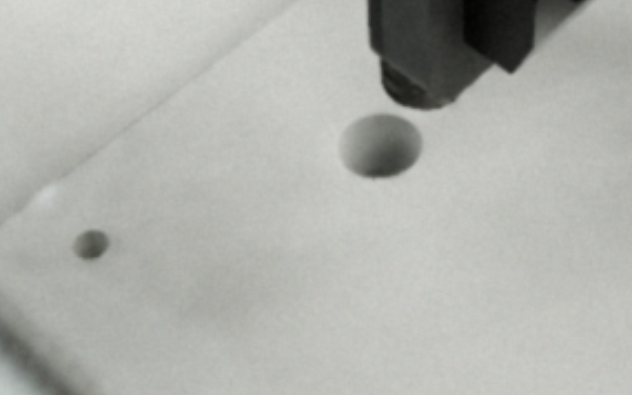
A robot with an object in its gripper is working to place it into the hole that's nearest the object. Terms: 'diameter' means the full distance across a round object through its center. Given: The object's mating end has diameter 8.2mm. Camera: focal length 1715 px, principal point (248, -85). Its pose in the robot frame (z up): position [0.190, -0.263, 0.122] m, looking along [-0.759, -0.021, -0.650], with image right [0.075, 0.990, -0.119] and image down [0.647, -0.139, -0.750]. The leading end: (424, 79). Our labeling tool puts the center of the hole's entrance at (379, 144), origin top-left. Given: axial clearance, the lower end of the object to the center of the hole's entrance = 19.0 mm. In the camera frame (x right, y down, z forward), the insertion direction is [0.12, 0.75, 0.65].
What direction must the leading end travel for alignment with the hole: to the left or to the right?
Left
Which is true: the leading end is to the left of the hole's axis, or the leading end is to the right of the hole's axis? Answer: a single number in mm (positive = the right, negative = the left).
5.2
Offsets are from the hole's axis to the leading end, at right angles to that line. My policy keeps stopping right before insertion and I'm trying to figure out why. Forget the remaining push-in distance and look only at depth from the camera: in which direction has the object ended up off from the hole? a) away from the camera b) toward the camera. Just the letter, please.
b
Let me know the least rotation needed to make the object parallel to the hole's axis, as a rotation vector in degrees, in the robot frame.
[0, -6, 0]
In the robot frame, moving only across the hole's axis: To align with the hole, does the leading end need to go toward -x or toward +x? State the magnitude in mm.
-x, 9.3 mm
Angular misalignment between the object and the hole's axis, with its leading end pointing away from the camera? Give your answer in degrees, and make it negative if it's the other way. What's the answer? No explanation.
5.6
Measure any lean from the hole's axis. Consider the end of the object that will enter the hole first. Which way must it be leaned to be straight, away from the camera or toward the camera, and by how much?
Toward the camera, 5.6°
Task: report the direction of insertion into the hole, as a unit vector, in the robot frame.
[0.00, 0.00, -1.00]
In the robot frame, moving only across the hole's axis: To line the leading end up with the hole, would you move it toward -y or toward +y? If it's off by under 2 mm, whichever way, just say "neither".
-y
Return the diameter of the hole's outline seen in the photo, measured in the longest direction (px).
84 px
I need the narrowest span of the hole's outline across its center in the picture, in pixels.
63 px
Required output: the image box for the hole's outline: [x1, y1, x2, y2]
[337, 113, 420, 176]
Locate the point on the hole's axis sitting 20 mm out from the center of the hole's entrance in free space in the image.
(365, 10)
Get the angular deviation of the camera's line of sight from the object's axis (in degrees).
37.8 degrees
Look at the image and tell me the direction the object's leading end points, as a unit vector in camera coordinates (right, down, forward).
[0.11, 0.68, 0.72]
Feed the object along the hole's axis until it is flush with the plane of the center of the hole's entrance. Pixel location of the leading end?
(434, 207)
